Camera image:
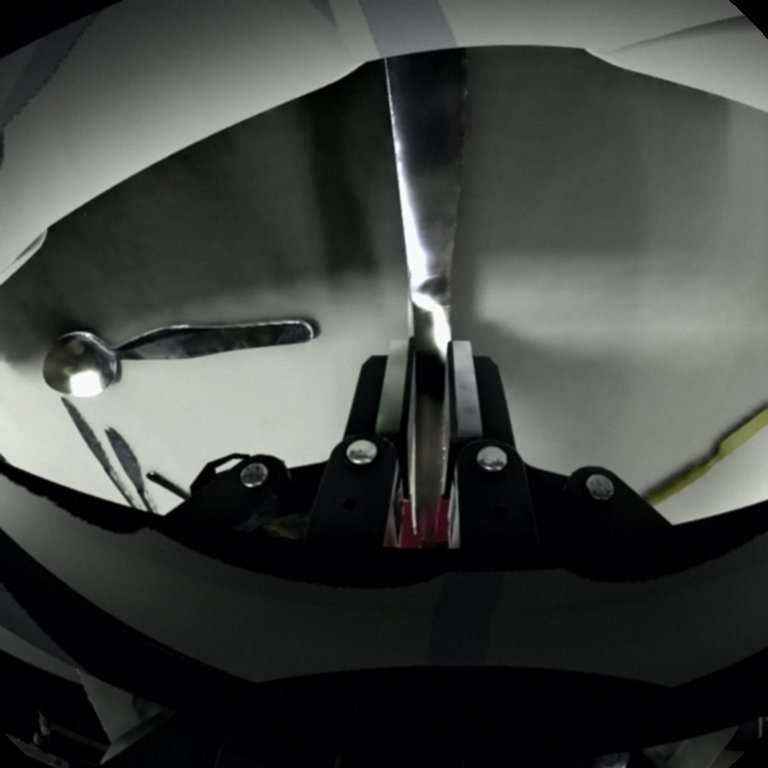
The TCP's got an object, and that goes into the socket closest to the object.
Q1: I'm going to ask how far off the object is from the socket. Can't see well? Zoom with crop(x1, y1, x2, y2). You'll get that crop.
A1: crop(390, 480, 490, 580)
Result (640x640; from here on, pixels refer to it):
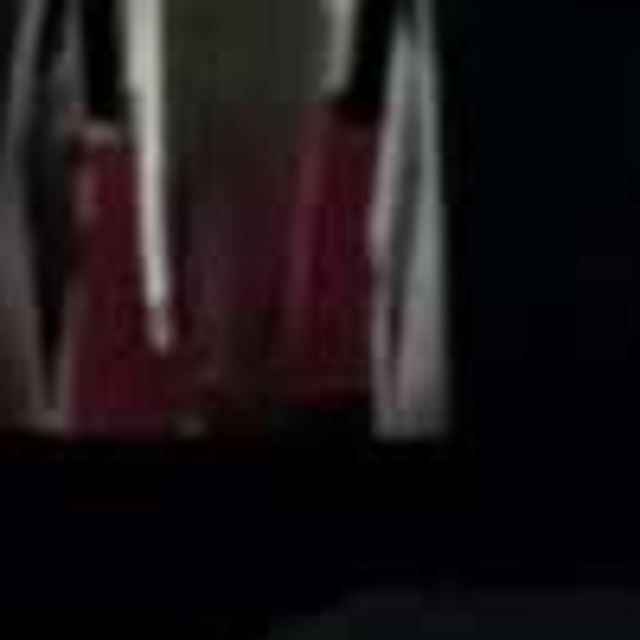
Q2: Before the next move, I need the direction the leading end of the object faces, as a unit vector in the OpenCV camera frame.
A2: [0.07, 0.80, 0.60]
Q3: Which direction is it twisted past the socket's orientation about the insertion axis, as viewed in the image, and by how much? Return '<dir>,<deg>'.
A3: counterclockwise,26
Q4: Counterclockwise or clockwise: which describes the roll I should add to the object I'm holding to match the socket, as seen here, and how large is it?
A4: Clockwise, 26°.
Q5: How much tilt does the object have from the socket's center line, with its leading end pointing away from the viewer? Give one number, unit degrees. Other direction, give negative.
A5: -3
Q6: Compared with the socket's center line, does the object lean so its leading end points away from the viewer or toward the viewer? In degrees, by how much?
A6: toward, 3°
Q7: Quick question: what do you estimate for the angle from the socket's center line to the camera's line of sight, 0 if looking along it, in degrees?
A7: 22°
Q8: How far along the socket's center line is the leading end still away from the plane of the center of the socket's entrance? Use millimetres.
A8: 10 mm
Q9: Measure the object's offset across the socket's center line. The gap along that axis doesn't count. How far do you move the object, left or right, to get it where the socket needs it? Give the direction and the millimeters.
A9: 3 mm right
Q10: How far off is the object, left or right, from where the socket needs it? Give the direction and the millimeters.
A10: 3 mm left
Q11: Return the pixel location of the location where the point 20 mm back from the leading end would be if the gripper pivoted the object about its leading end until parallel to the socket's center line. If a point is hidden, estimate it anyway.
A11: (187, 254)
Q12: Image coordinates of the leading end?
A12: (222, 370)
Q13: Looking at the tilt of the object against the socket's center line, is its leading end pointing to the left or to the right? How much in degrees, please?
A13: left, 9°
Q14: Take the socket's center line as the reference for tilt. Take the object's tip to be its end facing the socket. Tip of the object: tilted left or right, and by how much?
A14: Left by 9°
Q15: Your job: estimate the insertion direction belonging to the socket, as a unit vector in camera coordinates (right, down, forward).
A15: [0.21, 0.74, 0.64]
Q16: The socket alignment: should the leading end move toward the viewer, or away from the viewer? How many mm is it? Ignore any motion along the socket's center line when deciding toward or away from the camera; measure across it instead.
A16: toward, 4 mm
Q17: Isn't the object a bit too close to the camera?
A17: No
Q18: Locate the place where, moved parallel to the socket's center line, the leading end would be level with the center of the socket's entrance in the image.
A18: (237, 417)
